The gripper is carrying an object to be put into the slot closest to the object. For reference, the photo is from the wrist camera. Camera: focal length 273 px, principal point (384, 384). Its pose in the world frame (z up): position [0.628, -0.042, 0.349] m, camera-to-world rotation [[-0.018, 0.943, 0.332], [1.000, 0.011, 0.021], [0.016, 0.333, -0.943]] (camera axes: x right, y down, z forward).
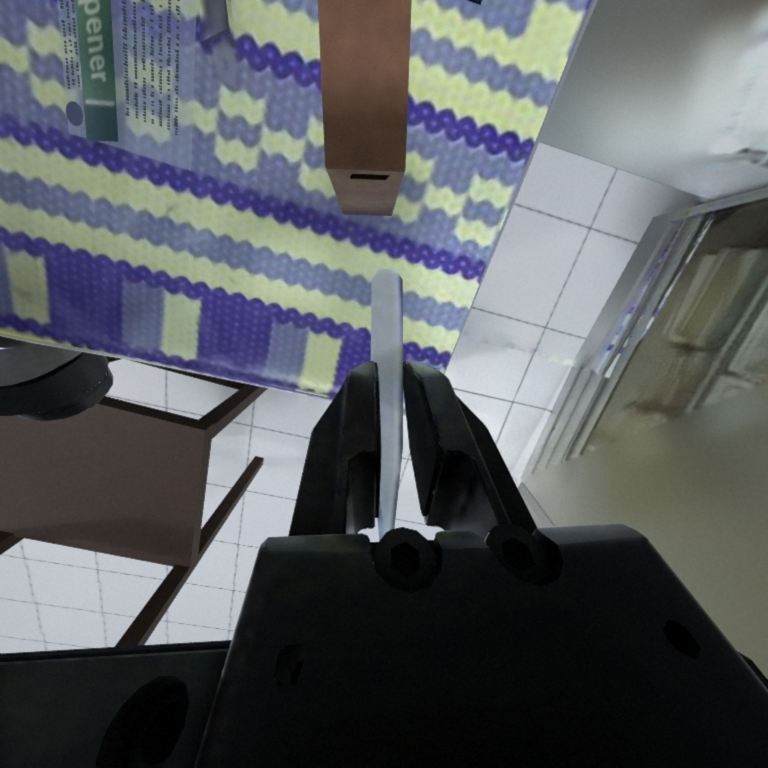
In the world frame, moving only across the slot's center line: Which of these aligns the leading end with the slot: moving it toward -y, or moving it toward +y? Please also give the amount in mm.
-y, 6 mm

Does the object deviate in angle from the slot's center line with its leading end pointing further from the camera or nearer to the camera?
further

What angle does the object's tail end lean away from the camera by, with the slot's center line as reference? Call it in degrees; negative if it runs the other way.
-10

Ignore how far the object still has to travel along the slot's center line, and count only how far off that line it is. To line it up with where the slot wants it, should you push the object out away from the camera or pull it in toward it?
Push out

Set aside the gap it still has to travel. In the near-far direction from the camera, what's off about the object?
It's too near the camera.

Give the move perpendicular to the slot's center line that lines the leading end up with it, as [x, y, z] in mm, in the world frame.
[0.0, -6.5, -6.8]

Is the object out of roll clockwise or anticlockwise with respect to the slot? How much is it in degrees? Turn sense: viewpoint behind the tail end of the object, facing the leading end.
anticlockwise, 2 degrees

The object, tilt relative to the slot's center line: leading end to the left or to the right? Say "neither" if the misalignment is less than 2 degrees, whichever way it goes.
neither

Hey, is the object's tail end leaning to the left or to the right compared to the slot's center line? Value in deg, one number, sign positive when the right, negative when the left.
+1

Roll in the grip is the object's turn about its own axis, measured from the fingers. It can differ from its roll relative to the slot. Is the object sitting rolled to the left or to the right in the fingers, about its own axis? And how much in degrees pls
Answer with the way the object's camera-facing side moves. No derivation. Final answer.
left, 3 degrees

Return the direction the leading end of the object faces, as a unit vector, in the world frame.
[-0.99, -0.01, -0.17]

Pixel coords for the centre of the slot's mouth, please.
(369, 177)

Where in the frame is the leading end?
(387, 269)

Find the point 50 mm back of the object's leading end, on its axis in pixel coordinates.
(386, 407)

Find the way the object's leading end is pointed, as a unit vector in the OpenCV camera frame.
[0.00, -0.99, -0.17]

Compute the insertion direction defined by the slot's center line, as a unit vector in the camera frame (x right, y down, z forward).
[0.02, -0.94, -0.33]

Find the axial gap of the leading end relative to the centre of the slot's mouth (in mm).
29 mm

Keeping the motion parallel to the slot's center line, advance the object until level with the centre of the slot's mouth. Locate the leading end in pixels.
(389, 169)

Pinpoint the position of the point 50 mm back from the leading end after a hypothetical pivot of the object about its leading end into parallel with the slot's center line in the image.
(384, 400)
